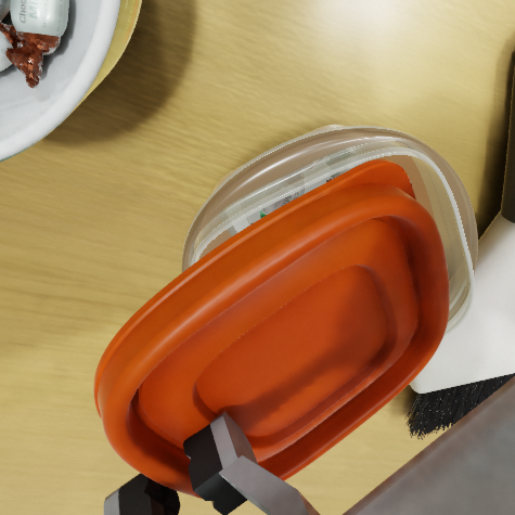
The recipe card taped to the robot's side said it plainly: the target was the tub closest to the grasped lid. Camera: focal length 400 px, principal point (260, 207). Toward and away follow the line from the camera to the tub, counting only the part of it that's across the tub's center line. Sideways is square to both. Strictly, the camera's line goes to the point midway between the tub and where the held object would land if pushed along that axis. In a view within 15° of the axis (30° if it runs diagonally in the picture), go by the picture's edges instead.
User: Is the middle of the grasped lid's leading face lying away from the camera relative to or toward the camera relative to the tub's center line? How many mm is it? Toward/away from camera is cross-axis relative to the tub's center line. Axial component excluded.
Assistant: Toward, 10.7 mm
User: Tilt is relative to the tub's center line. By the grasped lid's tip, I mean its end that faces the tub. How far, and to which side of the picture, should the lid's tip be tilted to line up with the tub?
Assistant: 16° to the right
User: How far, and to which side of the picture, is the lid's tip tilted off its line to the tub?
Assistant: 16° to the left
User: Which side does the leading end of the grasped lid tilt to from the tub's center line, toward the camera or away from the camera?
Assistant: Toward
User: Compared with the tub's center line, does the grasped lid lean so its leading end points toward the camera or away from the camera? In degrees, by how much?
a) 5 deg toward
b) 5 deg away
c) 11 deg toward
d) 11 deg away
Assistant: c
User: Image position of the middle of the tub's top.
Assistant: (343, 293)
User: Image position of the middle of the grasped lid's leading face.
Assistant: (299, 341)
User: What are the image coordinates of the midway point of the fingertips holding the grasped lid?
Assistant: (177, 457)
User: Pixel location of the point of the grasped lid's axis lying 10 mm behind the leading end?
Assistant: (315, 364)
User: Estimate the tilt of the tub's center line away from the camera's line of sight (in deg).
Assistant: 44 deg
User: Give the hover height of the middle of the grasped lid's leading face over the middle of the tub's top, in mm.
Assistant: 24.8 mm
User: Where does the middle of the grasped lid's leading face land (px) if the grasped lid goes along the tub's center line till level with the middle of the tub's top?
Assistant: (285, 293)
